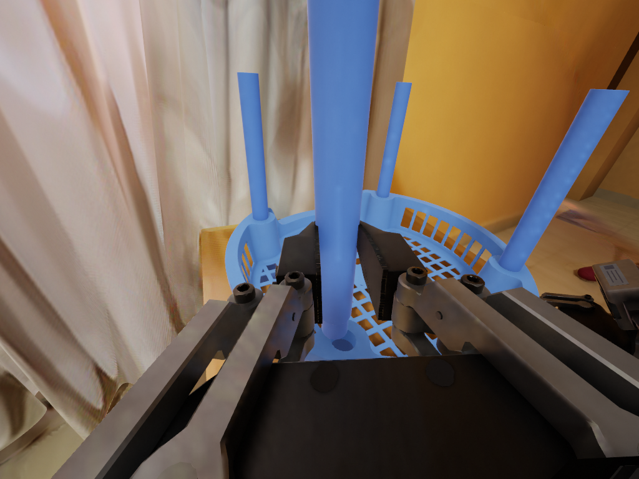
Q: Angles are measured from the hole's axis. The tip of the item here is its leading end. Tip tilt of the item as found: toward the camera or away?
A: As found, the tip is tilted 6° away from the camera.
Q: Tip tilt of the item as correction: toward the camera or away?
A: As correction, the tip should be tilted 6° toward the camera.
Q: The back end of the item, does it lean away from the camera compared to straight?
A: No
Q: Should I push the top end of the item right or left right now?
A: Right
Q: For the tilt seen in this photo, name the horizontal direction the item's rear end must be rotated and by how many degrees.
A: Right, 3°
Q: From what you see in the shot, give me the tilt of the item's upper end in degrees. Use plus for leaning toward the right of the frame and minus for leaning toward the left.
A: -3°
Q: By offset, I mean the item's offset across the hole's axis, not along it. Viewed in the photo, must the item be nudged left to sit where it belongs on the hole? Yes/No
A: No
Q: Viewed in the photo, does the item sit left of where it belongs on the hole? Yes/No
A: Yes
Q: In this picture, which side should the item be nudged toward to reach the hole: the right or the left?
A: It should be nudged toward the right.
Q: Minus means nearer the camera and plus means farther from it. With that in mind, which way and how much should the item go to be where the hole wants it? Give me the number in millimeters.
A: +3.5 mm
